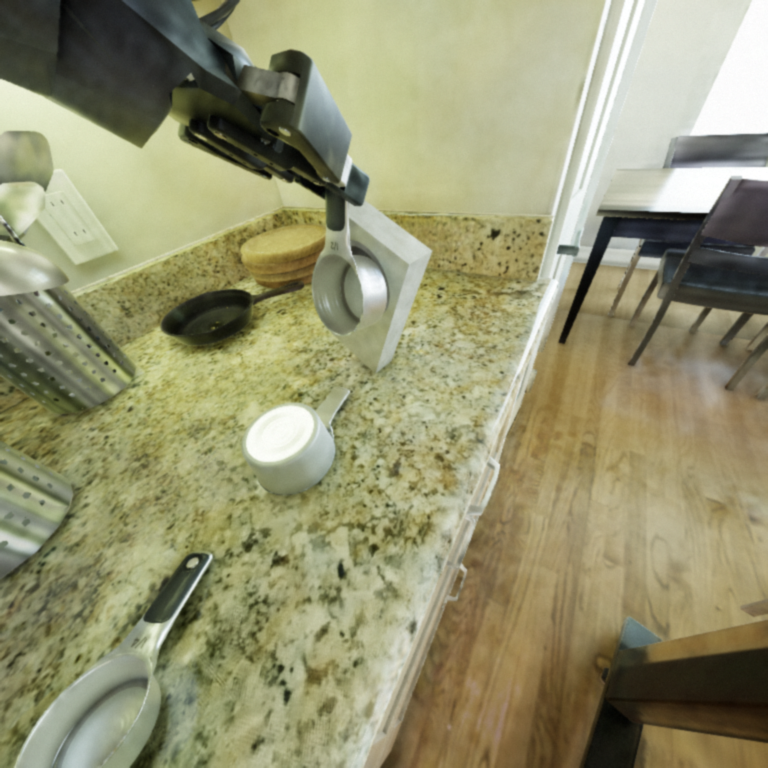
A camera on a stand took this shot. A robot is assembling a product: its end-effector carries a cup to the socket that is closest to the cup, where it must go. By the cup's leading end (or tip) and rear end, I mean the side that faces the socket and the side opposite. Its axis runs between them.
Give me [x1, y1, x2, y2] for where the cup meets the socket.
[310, 220, 460, 370]
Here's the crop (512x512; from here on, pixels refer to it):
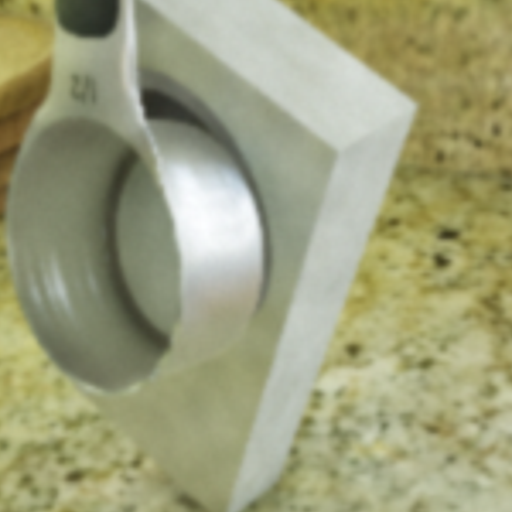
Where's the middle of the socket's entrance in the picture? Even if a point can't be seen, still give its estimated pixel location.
(172, 208)
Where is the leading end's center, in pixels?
(181, 246)
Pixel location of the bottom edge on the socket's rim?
(227, 312)
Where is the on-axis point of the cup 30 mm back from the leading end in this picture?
(100, 258)
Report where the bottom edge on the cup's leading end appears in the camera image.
(216, 356)
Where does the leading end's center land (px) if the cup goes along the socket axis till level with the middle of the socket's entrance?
(221, 222)
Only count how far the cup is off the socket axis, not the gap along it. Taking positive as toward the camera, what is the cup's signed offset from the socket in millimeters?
+18.5 mm
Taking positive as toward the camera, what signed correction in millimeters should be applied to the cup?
-18.5 mm
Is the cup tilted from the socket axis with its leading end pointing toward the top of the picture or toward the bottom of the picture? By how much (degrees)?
down, 15 degrees
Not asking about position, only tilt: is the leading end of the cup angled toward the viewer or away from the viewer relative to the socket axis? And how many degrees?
away, 10 degrees
